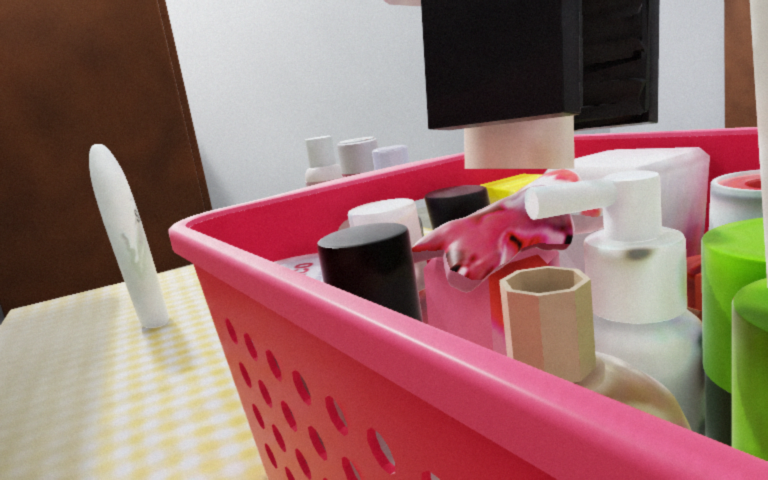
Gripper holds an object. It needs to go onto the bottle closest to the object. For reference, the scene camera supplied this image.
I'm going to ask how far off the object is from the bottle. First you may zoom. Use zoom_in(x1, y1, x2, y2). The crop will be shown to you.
zoom_in(420, 90, 670, 340)
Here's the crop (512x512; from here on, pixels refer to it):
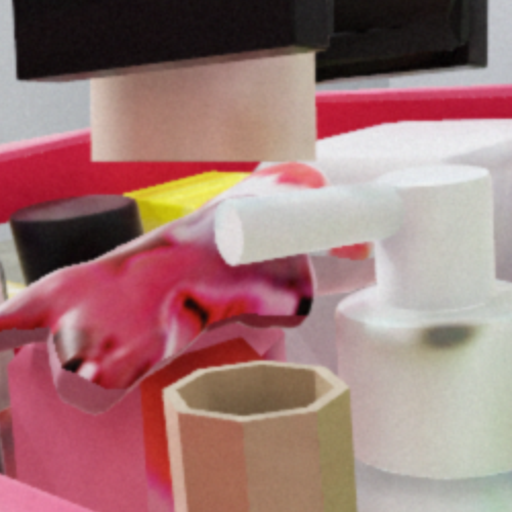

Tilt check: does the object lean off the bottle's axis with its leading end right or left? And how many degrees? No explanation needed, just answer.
7° left

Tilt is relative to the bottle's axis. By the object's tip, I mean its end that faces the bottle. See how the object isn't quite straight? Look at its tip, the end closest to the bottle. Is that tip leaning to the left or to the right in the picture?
Left

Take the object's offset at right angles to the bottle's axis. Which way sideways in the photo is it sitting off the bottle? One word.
left

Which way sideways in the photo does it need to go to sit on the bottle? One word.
right

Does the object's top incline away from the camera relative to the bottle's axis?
yes

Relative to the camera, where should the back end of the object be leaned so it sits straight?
Toward the camera

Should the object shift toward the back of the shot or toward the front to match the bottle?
Toward the front

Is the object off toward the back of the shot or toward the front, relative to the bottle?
Toward the back

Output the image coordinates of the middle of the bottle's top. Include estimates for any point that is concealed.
(251, 388)

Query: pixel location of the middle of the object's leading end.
(201, 161)

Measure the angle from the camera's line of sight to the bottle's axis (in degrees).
71

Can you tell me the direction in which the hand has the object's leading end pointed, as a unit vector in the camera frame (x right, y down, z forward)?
[0.00, 0.99, 0.12]

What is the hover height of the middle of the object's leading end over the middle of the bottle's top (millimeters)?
25.6

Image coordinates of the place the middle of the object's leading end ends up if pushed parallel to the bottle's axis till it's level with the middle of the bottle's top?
(221, 384)
